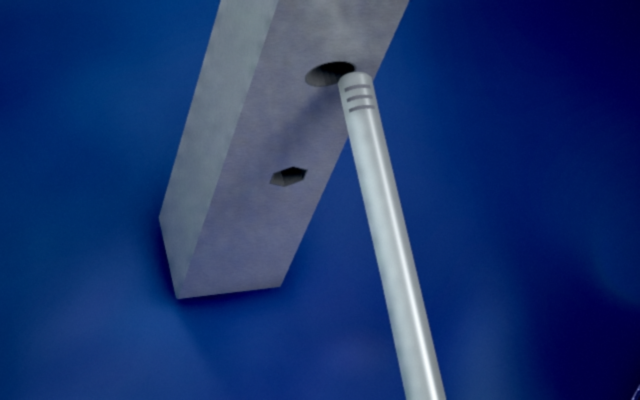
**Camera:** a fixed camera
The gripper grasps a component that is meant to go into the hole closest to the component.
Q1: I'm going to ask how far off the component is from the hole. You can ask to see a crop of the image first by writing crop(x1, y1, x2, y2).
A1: crop(250, 10, 460, 220)
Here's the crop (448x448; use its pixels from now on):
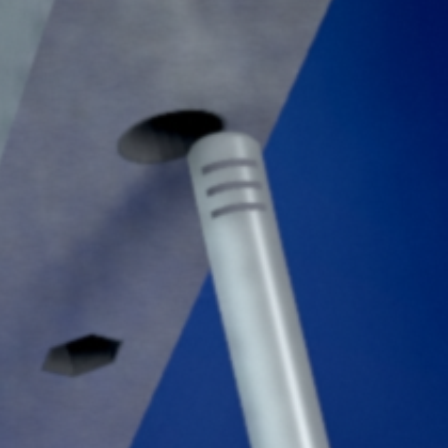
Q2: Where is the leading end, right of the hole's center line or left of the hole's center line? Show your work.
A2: Leading end at x=221, y=142, hole at x=172, y=135
Gap along the axis ≈ 3.0 mm
Pushed straight in, it lands at x=214, y=119
Its miss has a component of 45.3 px right
Scale that way ≈ 9.22 px/mm
Offset = 45.3 / 9.22 = 4.9 mm
=> right
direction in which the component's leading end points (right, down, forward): [-0.22, -0.91, 0.36]
